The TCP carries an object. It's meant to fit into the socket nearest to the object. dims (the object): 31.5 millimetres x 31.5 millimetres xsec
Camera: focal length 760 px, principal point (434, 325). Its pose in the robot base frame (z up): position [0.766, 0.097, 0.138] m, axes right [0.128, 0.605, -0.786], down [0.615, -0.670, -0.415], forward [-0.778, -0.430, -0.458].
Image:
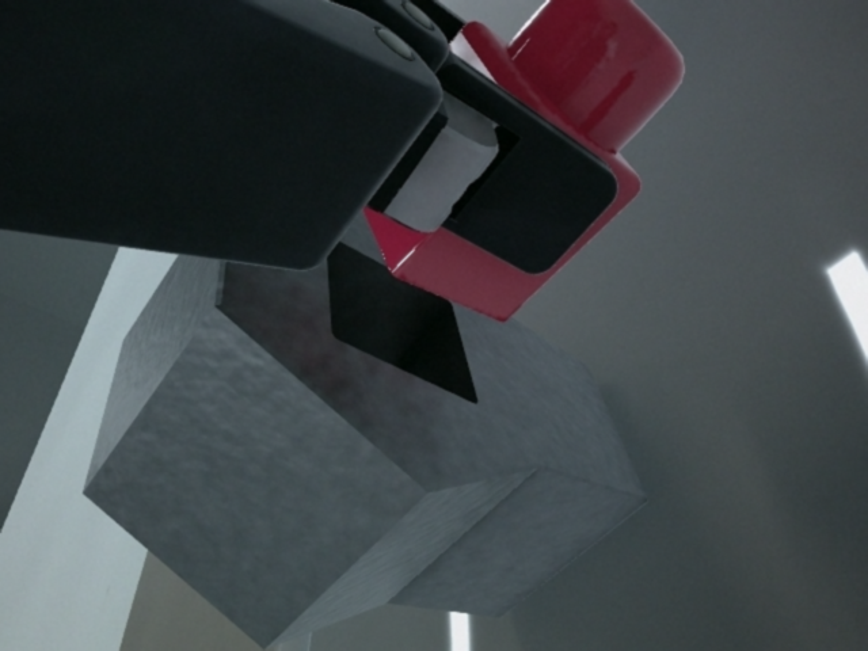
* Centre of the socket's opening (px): (399, 316)
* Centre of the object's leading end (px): (425, 247)
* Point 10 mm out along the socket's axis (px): (428, 283)
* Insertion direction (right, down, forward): [-0.60, 0.67, 0.43]
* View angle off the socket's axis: 63.3 degrees
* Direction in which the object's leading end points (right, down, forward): [-0.64, 0.65, 0.41]
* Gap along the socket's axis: 15.3 mm
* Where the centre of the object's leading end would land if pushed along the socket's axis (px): (380, 300)
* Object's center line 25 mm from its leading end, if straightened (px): (507, 150)
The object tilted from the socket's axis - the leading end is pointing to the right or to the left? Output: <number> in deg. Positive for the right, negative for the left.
-2.6
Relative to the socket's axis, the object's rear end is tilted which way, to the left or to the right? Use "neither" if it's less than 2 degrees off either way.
Right
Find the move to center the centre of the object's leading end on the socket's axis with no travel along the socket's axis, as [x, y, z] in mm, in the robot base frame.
[2.5, 0.0, -4.6]
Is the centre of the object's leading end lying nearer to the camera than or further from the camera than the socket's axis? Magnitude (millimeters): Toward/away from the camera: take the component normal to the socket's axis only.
Further, 0.1 mm
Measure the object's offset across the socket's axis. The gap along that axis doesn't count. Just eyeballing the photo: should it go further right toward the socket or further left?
It should go further right.
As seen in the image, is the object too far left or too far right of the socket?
Too far left
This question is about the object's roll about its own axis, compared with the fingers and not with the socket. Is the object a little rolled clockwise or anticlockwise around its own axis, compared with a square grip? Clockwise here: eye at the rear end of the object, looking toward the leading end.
Anticlockwise
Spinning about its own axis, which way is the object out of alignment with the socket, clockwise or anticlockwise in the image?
It's out anticlockwise.
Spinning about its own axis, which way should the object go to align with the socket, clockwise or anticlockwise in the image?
It should go clockwise.
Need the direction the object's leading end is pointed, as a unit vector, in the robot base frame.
[0.00, -1.00, 0.05]
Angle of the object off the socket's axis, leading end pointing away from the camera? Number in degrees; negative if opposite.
-1.3
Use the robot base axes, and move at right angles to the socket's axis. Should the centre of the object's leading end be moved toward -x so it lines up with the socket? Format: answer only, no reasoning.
No
